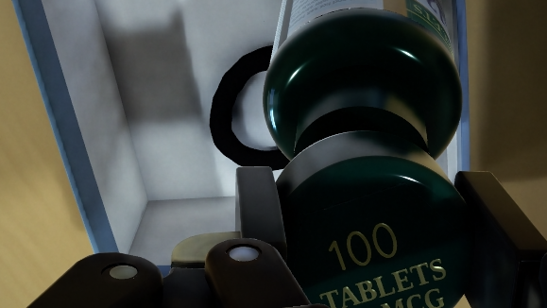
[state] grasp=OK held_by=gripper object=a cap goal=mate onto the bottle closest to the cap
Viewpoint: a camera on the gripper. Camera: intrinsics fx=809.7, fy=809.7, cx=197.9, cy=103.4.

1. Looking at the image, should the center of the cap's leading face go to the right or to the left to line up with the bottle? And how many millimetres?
right, 0.2 mm
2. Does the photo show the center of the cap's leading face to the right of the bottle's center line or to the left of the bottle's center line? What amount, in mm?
left, 0.2 mm
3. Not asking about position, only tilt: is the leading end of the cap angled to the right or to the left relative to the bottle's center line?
left
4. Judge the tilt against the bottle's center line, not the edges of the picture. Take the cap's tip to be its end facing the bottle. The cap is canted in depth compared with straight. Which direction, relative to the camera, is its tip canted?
Away from the camera
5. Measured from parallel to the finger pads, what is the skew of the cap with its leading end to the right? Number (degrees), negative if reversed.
1
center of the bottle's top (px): [360, 163]
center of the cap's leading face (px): [359, 218]
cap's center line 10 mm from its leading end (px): [367, 239]
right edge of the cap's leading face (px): [454, 214]
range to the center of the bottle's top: 19.1 cm
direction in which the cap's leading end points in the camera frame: [0.04, -0.29, 0.96]
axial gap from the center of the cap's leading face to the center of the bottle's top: 20.0 mm
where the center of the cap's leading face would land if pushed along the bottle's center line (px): [359, 164]
